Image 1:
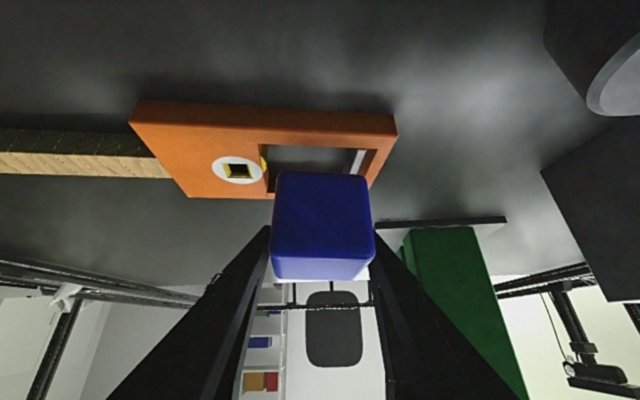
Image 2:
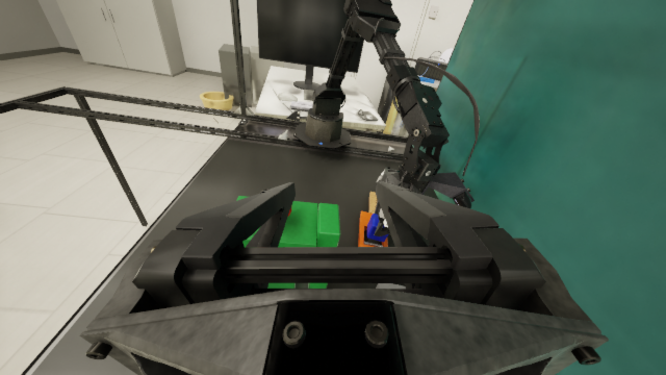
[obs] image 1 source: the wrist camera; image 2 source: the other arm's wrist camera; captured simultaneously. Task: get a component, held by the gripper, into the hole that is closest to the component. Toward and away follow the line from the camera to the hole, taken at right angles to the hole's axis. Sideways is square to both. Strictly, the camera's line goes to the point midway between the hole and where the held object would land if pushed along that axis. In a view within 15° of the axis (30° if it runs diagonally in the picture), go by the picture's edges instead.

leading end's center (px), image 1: [319, 192]
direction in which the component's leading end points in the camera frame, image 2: [-0.23, 0.79, 0.58]
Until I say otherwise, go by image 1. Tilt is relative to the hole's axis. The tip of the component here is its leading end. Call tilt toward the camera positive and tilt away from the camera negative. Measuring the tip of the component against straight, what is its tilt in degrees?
-4°
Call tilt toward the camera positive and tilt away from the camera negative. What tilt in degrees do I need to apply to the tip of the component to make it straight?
+4°
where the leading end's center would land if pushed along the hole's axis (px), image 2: [373, 237]
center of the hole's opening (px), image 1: [314, 173]
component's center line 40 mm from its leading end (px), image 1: [319, 270]
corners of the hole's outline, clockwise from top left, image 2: [364, 225], [383, 229], [384, 248], [363, 244]
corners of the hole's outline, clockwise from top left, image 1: [256, 144], [377, 149], [355, 195], [266, 192]
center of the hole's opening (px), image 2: [373, 236]
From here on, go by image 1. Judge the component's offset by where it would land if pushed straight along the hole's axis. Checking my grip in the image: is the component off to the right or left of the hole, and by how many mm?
Right, 2 mm
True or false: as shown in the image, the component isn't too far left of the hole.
True
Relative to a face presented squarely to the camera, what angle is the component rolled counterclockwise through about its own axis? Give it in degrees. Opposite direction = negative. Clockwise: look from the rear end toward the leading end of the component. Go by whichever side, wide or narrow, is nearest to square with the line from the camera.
-6
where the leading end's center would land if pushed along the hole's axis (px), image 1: [318, 173]
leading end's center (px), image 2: [375, 234]
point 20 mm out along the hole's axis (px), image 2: [376, 230]
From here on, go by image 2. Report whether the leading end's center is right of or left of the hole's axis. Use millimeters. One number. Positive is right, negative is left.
1
